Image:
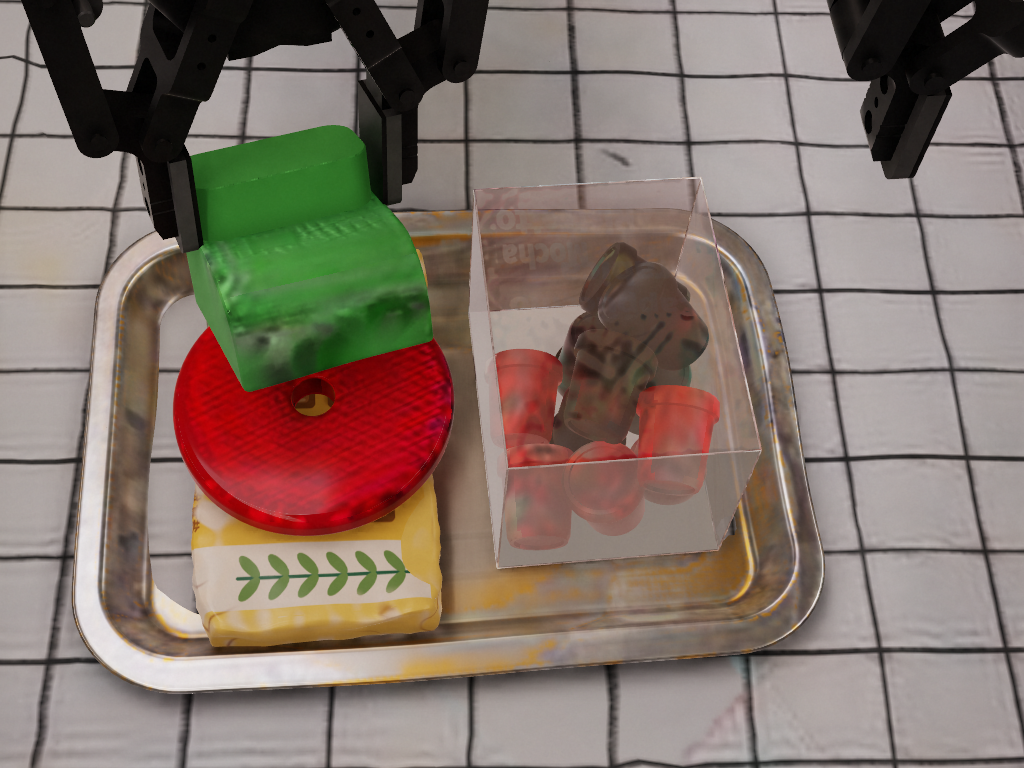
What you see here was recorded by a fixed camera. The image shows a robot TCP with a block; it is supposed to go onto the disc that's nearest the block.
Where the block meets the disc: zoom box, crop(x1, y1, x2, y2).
crop(70, 120, 610, 660)
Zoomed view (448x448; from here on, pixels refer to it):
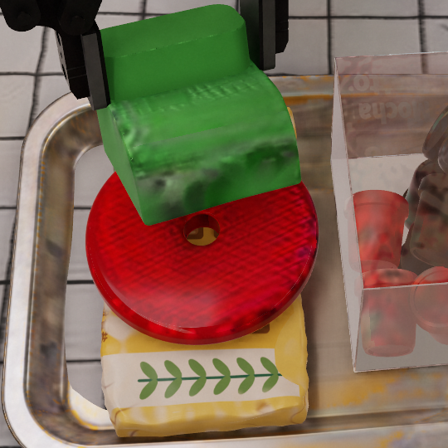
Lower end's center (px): (201, 167)
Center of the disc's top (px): (200, 229)
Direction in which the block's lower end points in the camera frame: [0.05, 0.83, 0.56]
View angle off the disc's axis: 30 degrees
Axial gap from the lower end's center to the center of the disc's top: 27.6 mm
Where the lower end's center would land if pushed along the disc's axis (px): (205, 202)

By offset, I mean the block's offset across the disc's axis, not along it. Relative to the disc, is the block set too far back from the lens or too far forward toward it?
Too far back from the lens, 12.8 mm.

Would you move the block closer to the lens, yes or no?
Yes

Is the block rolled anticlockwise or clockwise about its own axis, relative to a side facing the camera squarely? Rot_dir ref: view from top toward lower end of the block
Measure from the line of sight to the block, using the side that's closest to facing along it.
Anticlockwise

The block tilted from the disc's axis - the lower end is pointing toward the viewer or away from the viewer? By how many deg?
Toward, 26 degrees

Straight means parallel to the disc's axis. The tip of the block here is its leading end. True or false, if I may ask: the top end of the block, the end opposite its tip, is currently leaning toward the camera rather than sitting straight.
False

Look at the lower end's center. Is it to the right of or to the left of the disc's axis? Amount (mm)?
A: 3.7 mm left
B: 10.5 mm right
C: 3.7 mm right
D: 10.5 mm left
C

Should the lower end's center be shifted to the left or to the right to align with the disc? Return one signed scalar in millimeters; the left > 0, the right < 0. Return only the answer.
3.7

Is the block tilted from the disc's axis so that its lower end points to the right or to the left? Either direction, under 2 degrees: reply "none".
none

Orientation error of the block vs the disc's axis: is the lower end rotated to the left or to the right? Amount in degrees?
Right, 1 degree
